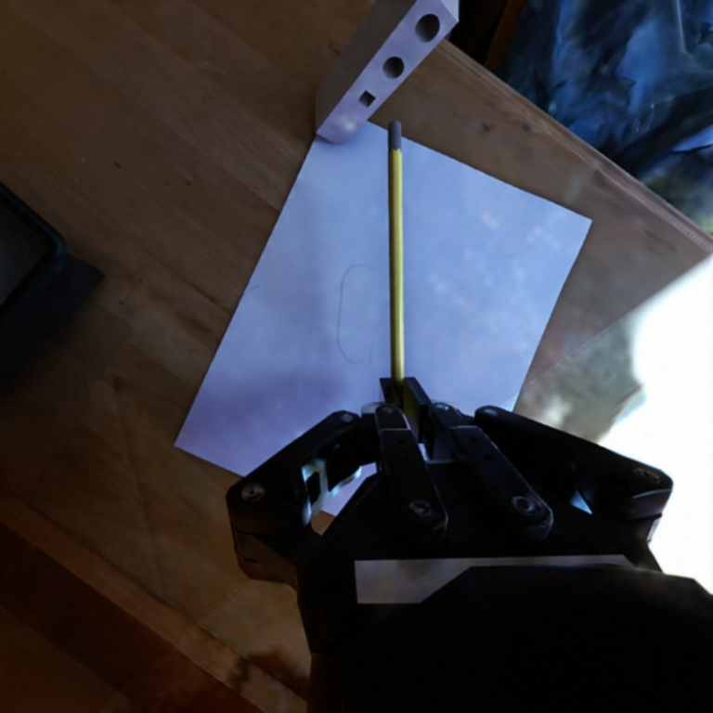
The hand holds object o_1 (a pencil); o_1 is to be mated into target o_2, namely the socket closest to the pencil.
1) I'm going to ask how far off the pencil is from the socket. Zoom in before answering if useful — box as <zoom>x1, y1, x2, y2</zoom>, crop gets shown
<zoom>300, 20, 470, 190</zoom>
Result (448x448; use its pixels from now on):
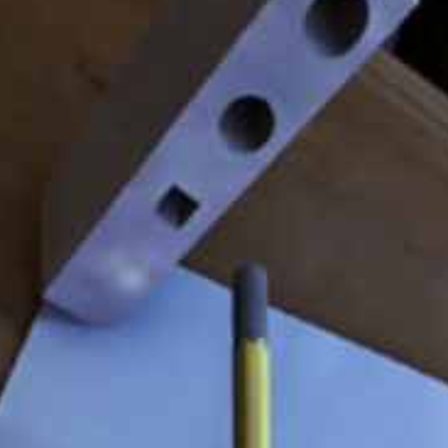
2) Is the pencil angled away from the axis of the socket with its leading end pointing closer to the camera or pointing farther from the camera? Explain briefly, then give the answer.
If it were straight, the pencil would be seen about 49° from end-on
It's seen about 56° from end-on
Its tail end leans 56 - 49 = 7° farther from the camera, so its leading end points closer to the camera
Answer: closer
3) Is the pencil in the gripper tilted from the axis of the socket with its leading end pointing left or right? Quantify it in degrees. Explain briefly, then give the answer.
Leading end at x=248, y=275
20 mm back along its center line: x=250, y=377
If it were straight, that would be at x=249, y=370
The difference has a component of 0.6 px right
At about 4.89 px/mm, that's 0.6 / 4.89 = 0.1 mm
Its tail end leans asin(0.1 / 20) = 0° that way
Answer: 0°
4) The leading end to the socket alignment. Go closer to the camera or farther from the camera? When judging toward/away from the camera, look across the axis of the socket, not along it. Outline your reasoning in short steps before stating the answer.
Leading end at x=248, y=275, socket at x=246, y=125
Gap along the axis ≈ 34.8 mm
Pushed straight in, it lands at x=247, y=112
Its miss has a component of 13.2 px closer to the camera
Scale that way ≈ 4.95 px/mm
Offset = 13.2 / 4.95 = 2.7 mm
Answer: farther
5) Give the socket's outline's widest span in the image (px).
62 px
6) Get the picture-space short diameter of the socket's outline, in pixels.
54 px
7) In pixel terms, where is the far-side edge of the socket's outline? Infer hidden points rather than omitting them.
x=246, y=154
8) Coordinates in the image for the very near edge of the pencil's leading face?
x=248, y=262
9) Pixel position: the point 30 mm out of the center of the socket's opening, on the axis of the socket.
x=247, y=263
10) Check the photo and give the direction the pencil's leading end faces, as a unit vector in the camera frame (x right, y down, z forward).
[-0.02, -1.00, -0.08]
